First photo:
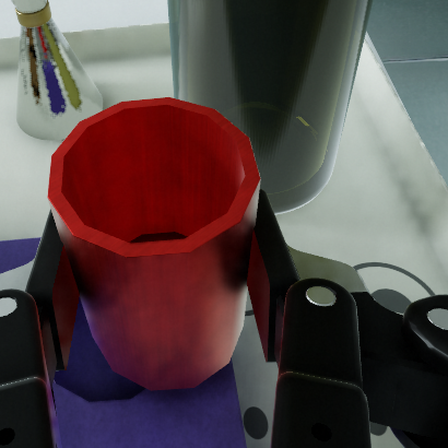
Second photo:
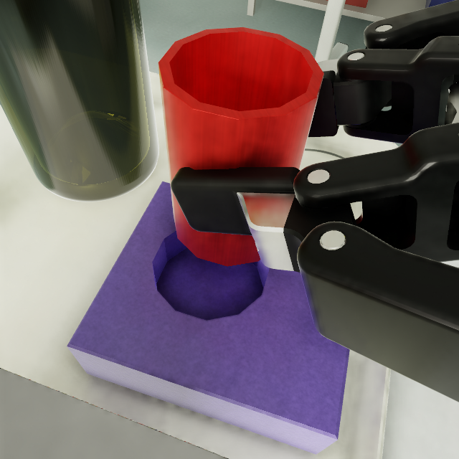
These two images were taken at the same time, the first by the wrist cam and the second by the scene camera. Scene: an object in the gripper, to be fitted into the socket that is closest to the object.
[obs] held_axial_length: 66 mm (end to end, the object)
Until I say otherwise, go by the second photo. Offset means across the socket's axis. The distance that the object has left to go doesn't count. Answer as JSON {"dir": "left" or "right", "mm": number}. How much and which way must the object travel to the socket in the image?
{"dir": "left", "mm": 6.6}

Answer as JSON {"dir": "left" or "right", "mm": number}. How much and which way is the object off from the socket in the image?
{"dir": "right", "mm": 6.6}

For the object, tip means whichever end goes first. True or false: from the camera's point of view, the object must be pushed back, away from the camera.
False

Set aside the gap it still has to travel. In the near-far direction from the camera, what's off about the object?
It's too far from the camera.

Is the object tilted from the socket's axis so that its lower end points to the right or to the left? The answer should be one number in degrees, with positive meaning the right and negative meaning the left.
+0.2

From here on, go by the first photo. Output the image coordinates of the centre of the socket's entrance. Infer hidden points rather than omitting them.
(109, 325)

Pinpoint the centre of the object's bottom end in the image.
(165, 312)

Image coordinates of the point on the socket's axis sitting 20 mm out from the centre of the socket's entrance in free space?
(100, 294)

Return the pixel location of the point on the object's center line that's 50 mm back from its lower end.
(155, 211)

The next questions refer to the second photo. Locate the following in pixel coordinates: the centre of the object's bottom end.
(229, 218)

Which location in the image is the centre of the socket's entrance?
(210, 265)

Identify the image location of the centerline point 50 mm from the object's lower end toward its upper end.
(237, 115)

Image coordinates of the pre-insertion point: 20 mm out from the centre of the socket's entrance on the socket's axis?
(211, 235)

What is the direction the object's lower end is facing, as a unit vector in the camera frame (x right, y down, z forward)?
[-0.05, 0.61, 0.79]

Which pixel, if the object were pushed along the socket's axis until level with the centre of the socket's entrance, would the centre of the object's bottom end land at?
(228, 231)

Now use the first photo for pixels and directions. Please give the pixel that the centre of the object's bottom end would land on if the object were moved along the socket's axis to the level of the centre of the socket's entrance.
(167, 326)

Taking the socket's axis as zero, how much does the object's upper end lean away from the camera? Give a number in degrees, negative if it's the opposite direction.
+0.3

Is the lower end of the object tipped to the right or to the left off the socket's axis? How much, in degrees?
left, 0.5 degrees
